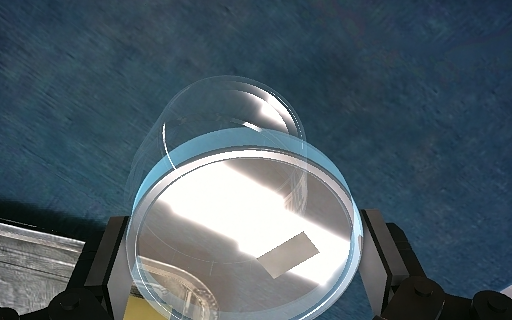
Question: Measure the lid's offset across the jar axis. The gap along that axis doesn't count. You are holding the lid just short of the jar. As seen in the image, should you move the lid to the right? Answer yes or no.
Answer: No
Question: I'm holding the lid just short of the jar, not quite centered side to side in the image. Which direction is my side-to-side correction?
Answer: Leftward.
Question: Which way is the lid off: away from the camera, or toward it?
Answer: toward
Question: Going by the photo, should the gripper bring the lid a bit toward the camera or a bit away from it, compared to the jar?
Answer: A bit away from the camera, 15 mm.
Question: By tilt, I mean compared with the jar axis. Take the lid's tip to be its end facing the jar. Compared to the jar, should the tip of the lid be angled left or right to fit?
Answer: Right.
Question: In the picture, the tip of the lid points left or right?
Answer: left
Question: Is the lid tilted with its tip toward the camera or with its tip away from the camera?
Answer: It's tilted 5° with its tip away from the camera.
